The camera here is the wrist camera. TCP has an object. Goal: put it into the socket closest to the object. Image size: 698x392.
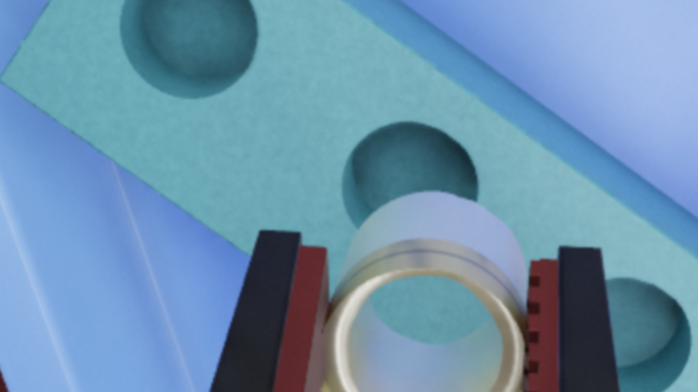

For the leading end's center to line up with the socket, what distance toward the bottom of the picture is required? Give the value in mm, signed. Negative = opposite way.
7.2
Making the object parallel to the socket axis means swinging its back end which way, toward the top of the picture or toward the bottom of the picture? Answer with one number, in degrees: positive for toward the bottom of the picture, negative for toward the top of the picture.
-1
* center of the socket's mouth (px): (409, 188)
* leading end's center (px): (434, 278)
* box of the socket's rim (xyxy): [341, 121, 478, 254]
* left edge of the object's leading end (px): (343, 276)
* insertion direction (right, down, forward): [0.08, -0.27, 0.96]
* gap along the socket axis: 70.8 mm
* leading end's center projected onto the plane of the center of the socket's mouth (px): (454, 149)
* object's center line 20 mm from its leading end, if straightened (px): (426, 333)
